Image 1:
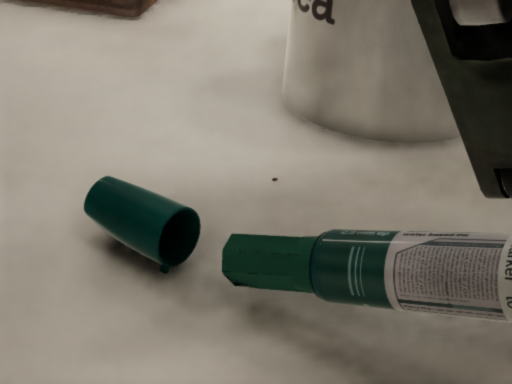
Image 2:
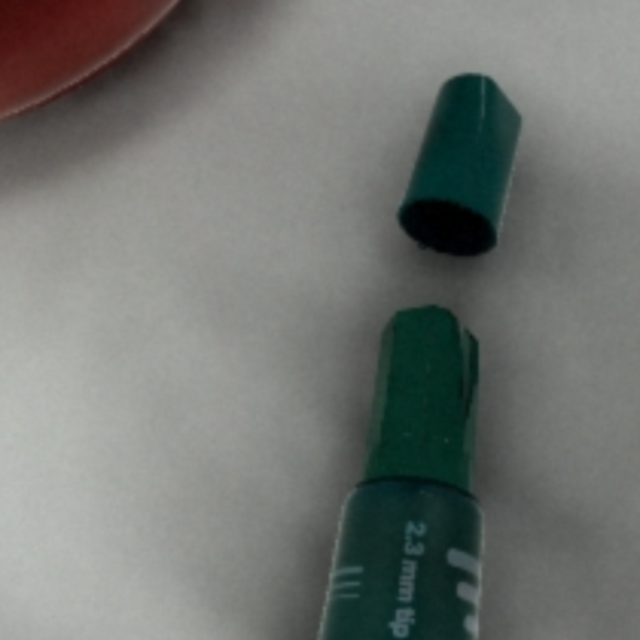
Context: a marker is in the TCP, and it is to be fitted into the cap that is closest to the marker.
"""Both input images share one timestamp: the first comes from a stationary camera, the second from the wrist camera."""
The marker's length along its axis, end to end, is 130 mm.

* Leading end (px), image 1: (236, 259)
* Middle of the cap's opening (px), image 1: (178, 237)
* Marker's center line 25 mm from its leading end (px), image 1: (314, 264)
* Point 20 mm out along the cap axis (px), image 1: (230, 262)
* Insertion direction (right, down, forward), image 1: [-0.75, -0.32, 0.58]
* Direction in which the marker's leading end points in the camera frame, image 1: [-0.84, -0.03, 0.54]
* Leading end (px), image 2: (431, 335)
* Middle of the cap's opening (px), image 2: (446, 228)
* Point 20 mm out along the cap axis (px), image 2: (416, 330)
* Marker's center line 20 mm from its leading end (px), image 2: (420, 447)
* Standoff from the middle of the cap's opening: 20 mm
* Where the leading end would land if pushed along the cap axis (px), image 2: (460, 232)
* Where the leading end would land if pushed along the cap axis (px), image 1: (185, 234)
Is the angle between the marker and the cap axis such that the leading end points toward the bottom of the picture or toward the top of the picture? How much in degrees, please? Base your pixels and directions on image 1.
Down, 18°
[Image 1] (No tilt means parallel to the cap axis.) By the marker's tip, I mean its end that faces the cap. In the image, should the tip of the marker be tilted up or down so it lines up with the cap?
up
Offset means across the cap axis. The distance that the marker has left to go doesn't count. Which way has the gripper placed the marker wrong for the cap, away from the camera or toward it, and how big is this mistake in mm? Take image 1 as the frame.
Away from the camera, 2 mm.
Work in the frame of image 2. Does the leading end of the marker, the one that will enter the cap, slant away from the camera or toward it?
away
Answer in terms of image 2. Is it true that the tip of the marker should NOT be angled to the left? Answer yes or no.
yes
